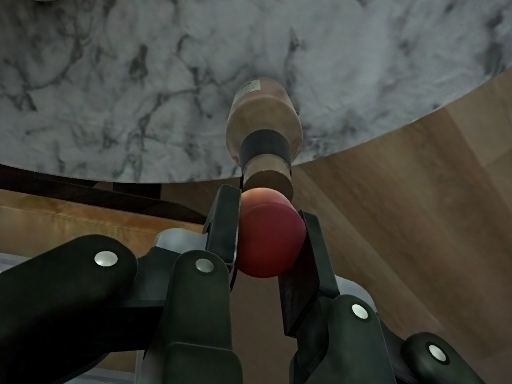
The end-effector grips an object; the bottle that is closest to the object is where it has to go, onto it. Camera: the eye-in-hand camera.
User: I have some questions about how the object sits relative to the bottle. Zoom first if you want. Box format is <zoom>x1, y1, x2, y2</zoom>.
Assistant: <zoom>190, 150, 340, 300</zoom>
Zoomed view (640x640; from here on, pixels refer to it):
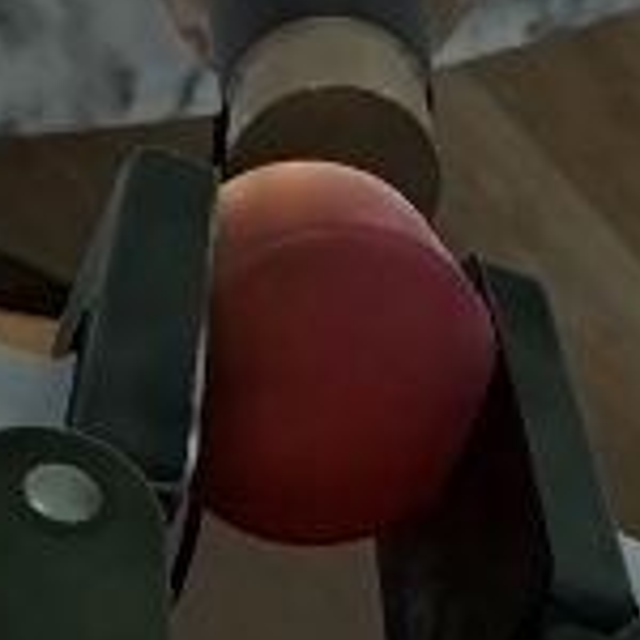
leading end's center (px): (297, 304)
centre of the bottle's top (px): (333, 185)
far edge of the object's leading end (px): (308, 441)
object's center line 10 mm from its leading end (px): (314, 349)
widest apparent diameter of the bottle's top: 218 px
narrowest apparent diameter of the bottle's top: 194 px
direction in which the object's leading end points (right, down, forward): [-0.12, -0.26, 0.96]
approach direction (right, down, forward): [0.00, -0.44, 0.90]
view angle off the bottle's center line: 26 deg
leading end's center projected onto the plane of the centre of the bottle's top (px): (294, 185)
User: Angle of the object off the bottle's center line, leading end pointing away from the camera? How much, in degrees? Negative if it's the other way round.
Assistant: +10
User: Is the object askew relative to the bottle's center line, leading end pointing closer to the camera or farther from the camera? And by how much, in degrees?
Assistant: 10 deg farther
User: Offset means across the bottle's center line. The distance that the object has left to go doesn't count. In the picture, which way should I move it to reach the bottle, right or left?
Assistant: right
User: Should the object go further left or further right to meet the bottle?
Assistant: right
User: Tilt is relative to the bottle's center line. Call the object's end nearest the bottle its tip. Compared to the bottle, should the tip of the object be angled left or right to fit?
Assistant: Right.
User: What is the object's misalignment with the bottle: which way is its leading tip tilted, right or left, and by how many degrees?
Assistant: Left, 7 degrees
